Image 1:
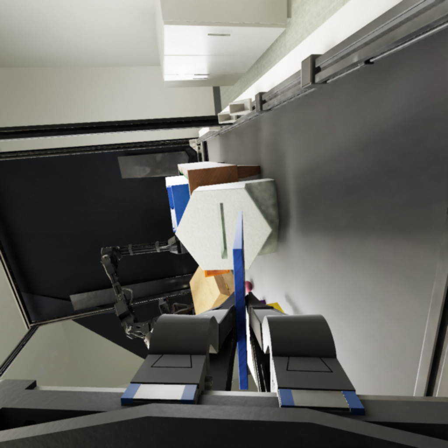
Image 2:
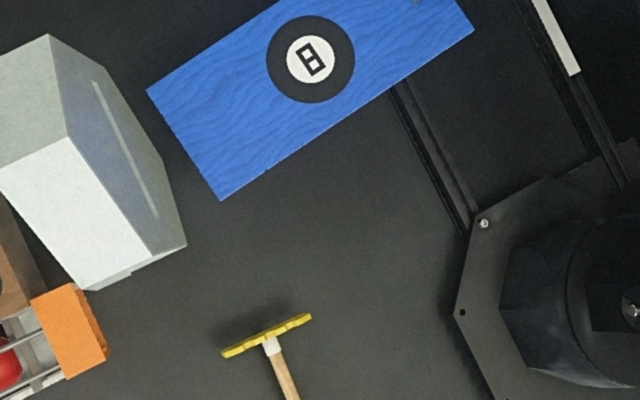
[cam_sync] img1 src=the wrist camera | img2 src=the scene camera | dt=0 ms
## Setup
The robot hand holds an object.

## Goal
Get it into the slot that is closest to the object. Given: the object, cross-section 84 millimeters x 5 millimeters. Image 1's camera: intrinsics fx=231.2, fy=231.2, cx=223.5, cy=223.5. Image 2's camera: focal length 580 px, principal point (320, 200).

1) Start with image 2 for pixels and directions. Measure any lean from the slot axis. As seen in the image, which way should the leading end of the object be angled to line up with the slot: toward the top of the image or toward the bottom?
top

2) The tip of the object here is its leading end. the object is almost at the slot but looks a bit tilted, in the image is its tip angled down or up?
its tip is angled down.

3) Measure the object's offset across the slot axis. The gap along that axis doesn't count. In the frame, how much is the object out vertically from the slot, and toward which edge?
12.0 mm, toward the bottom edge

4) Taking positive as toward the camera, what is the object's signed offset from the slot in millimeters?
-27.7 mm

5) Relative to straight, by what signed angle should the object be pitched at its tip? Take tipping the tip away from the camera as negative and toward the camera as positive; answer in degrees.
-4°

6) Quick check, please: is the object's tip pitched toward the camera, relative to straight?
Yes
